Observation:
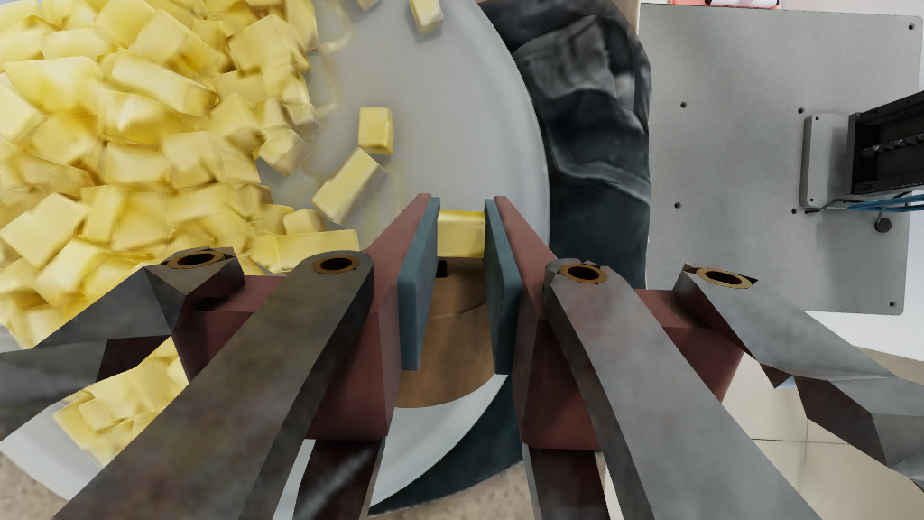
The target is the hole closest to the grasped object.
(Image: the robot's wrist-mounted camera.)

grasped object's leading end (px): [457, 250]
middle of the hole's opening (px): [417, 269]
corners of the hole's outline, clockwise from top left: [387, 262], [446, 260], [449, 277], [383, 280]
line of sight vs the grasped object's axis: 70 deg
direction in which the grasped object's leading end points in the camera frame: [-0.08, 0.93, 0.37]

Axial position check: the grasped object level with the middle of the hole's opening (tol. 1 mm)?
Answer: no
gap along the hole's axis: 8.4 mm
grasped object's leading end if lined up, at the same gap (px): [415, 246]

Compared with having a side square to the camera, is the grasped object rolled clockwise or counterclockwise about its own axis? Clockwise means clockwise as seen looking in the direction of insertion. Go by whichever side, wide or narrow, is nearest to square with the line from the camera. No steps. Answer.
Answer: counterclockwise

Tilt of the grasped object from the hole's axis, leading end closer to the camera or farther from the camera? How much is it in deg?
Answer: 1 deg closer

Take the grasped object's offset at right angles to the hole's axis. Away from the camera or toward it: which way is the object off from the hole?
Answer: toward

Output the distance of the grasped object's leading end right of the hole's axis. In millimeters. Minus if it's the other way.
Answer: 13.6

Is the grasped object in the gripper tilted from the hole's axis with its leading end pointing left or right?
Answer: left

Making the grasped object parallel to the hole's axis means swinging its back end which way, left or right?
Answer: left

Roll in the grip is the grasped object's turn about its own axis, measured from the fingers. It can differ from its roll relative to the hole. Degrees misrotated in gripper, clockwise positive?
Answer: -7°

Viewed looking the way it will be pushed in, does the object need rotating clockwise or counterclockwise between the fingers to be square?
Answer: clockwise
